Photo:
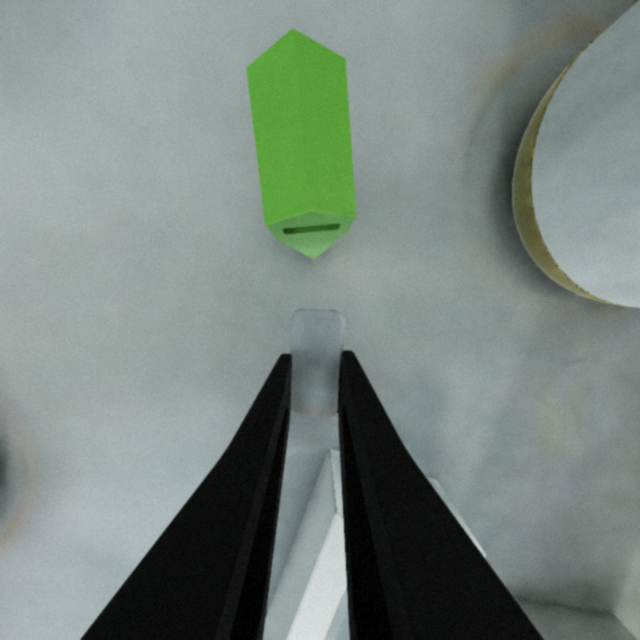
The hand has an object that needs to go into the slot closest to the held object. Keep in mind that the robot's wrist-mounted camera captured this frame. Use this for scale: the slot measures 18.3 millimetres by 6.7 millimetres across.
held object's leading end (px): (318, 309)
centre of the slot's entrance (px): (311, 229)
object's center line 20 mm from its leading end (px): (316, 367)
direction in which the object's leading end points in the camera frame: [0.04, -1.00, -0.07]
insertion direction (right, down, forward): [-0.09, -0.99, -0.12]
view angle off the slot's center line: 74°
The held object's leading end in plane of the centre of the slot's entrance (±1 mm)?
no
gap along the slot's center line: 26 mm
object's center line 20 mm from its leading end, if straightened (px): (324, 366)
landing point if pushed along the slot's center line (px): (311, 229)
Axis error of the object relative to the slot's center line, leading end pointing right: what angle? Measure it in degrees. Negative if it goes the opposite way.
8
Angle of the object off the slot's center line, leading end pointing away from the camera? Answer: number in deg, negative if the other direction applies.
3
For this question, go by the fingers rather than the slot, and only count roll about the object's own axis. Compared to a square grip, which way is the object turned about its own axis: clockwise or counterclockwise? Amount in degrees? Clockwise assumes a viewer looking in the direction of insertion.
18° counterclockwise
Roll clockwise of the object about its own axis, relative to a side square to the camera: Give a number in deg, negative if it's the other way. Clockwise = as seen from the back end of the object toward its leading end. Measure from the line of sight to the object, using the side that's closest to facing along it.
-17
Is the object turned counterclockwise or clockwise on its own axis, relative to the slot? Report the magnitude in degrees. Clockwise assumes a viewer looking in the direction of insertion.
17° counterclockwise
